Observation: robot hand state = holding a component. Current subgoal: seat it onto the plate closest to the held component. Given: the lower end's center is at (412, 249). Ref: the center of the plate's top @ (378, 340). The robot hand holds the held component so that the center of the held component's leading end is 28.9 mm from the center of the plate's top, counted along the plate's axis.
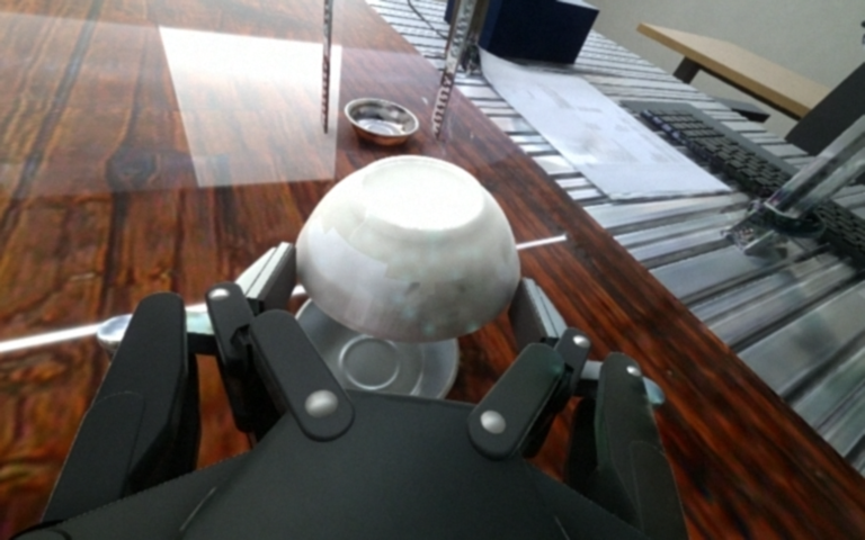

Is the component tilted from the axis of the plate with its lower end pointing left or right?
right
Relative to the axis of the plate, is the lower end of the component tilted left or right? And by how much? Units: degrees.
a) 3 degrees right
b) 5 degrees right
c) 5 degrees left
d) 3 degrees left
b
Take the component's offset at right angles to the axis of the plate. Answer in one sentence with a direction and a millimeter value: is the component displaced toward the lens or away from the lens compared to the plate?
It is displaced 32.0 mm away from the lens.
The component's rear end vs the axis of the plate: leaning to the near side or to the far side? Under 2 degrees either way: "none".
none
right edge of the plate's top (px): (460, 361)
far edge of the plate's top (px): (395, 278)
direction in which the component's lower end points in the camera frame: [-0.15, 0.69, 0.70]
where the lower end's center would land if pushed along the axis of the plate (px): (401, 289)
